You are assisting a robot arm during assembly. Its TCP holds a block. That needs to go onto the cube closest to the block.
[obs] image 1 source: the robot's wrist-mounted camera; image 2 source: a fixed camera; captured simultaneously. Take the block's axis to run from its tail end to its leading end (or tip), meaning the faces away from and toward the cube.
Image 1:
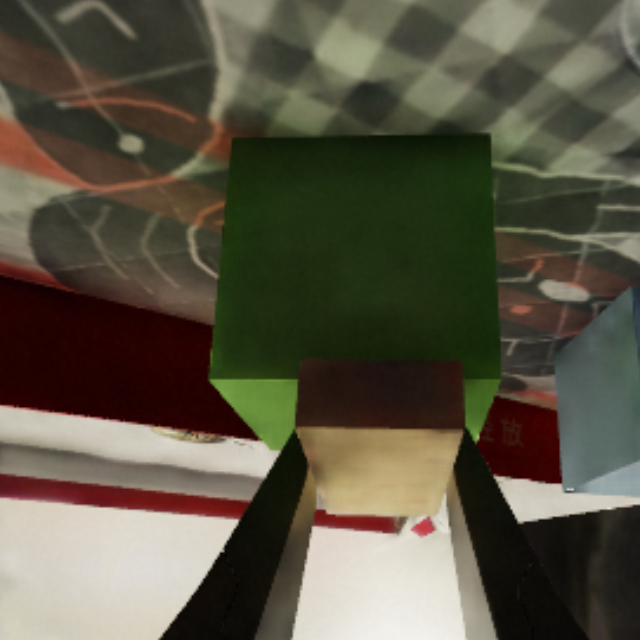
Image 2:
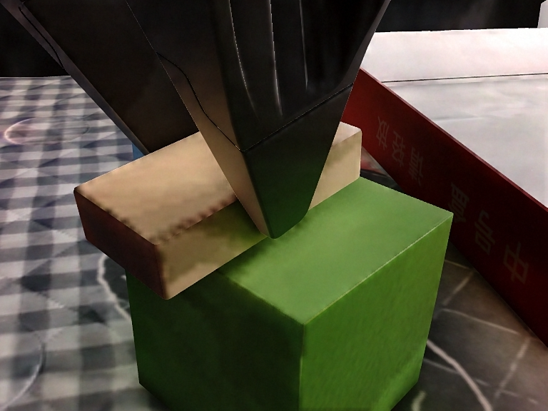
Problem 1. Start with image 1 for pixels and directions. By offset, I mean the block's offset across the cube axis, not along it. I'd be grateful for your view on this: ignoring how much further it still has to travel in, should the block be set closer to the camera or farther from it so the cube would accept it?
farther
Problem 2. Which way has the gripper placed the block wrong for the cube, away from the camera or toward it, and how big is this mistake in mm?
Toward the camera, 14.5 mm.
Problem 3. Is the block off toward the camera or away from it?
toward
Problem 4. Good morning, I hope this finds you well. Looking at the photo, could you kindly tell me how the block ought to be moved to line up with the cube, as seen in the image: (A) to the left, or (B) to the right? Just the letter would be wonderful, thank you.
A
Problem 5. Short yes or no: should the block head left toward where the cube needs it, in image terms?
Yes
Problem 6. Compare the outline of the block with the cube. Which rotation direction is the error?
Clockwise
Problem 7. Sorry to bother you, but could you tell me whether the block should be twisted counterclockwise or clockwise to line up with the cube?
Counterclockwise
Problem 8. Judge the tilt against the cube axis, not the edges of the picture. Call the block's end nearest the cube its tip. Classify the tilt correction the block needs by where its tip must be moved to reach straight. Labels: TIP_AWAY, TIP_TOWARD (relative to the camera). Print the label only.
TIP_TOWARD
